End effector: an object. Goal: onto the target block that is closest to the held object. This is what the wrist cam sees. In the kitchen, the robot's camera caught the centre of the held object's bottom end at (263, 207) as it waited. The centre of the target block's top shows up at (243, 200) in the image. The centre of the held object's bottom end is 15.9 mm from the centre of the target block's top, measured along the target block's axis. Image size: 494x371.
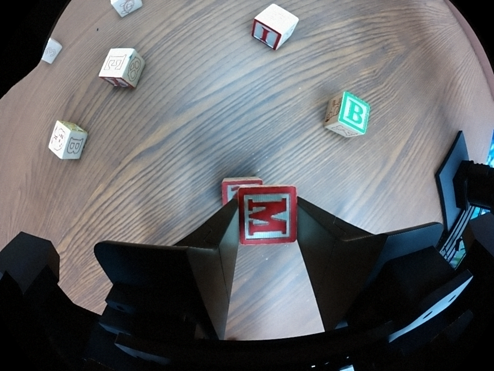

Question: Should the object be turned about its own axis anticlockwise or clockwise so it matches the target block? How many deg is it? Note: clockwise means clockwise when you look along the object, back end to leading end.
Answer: anticlockwise, 0.9°
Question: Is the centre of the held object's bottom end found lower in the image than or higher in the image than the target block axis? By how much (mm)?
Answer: lower, 2 mm
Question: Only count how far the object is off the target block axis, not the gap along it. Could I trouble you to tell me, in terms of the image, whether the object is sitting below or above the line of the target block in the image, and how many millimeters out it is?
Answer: Below, 2 mm
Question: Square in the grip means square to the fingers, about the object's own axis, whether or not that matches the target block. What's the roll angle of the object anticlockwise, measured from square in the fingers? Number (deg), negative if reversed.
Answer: -0.2
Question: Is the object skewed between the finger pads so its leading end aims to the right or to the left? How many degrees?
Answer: left, 0.3°
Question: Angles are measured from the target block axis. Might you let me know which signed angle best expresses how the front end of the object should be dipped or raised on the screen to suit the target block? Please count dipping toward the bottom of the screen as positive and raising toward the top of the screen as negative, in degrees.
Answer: -5.3°
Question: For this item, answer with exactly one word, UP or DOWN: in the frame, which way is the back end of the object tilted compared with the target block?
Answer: UP
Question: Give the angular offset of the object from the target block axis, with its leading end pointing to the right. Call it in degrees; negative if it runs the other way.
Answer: +4.4
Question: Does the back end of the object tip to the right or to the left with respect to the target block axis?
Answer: left
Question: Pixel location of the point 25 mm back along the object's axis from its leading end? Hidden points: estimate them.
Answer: (267, 214)
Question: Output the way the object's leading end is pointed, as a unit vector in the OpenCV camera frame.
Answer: [0.00, -0.03, 1.00]
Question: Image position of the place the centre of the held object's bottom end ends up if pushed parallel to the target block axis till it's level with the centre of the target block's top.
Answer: (260, 202)
